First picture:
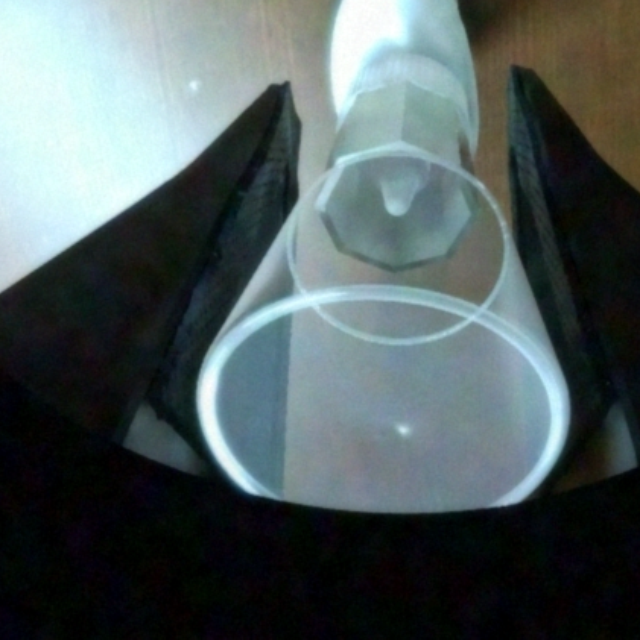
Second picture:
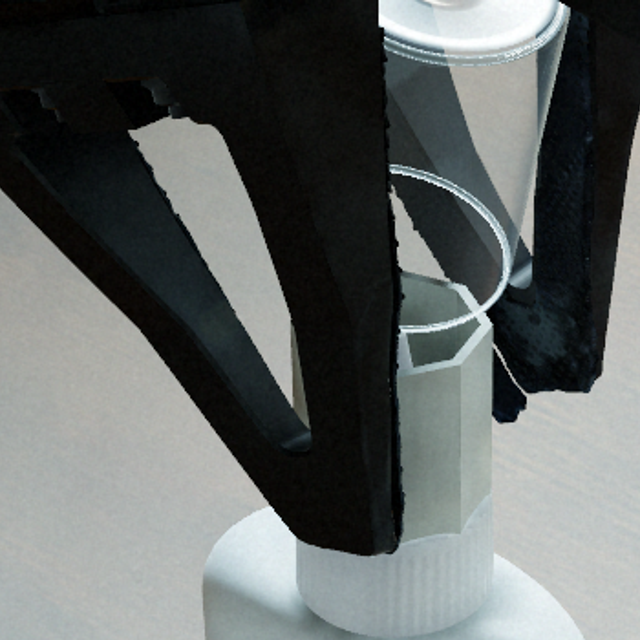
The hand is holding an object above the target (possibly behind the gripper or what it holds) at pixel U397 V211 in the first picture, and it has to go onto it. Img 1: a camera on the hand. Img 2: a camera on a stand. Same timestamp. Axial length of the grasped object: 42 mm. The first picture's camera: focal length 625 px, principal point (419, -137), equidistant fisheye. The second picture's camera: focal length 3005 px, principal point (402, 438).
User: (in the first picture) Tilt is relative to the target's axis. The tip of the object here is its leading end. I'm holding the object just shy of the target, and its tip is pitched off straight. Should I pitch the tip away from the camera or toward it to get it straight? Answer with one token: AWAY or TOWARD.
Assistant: TOWARD
